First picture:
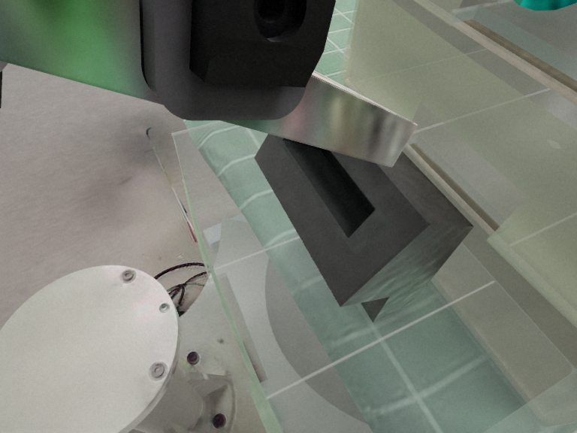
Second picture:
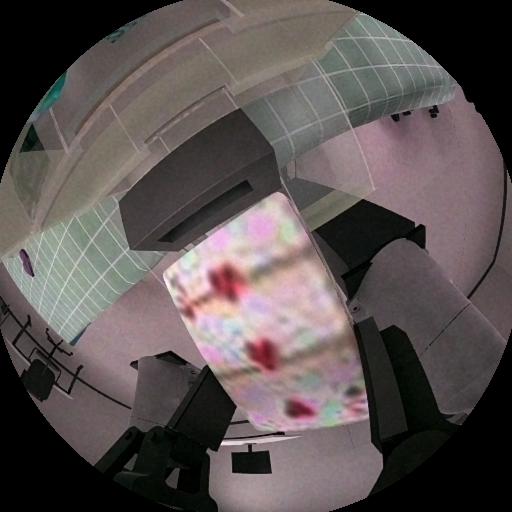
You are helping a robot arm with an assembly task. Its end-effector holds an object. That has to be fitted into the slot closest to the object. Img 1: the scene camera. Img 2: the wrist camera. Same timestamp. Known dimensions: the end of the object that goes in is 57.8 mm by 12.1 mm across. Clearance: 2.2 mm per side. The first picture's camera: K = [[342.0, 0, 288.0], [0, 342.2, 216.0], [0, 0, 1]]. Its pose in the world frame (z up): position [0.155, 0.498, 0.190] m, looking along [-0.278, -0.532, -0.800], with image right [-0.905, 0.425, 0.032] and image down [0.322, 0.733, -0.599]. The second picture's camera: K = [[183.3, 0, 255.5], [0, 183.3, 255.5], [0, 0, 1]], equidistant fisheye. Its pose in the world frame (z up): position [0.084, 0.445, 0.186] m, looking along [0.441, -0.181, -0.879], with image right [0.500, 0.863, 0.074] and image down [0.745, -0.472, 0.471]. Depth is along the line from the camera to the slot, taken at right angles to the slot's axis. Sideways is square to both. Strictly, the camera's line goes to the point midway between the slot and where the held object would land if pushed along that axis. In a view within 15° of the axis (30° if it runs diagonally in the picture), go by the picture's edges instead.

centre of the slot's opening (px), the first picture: [322, 169]
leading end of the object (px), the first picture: [340, 107]
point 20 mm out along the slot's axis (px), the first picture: [286, 162]
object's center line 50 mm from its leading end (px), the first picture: [188, 45]
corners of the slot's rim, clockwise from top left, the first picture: [300, 111], [375, 209], [348, 238], [282, 140]
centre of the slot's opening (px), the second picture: [203, 214]
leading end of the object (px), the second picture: [215, 238]
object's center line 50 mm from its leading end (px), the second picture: [278, 360]
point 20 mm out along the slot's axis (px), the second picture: [217, 245]
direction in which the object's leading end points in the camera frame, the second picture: [-0.45, -0.89, 0.10]
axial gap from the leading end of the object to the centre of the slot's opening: 25.3 mm
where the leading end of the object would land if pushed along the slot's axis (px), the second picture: [190, 184]
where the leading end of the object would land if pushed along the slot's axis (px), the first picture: [385, 125]
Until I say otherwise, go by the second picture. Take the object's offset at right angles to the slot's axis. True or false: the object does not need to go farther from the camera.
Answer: False
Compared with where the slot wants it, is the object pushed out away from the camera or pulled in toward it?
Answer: Pulled in
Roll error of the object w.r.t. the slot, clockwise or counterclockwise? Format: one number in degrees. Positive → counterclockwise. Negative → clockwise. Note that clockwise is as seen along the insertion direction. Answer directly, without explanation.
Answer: 12.7
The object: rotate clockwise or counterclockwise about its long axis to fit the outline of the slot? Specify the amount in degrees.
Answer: clockwise, 12.7 degrees
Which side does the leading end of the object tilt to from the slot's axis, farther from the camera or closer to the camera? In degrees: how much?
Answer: farther, 0.4 degrees
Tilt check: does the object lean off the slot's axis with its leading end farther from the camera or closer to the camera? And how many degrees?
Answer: farther, 0.4 degrees
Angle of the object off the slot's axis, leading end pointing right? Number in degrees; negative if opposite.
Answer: 0.7
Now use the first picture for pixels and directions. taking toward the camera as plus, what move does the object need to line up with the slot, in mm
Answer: -24.4 mm
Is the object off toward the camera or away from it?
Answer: toward
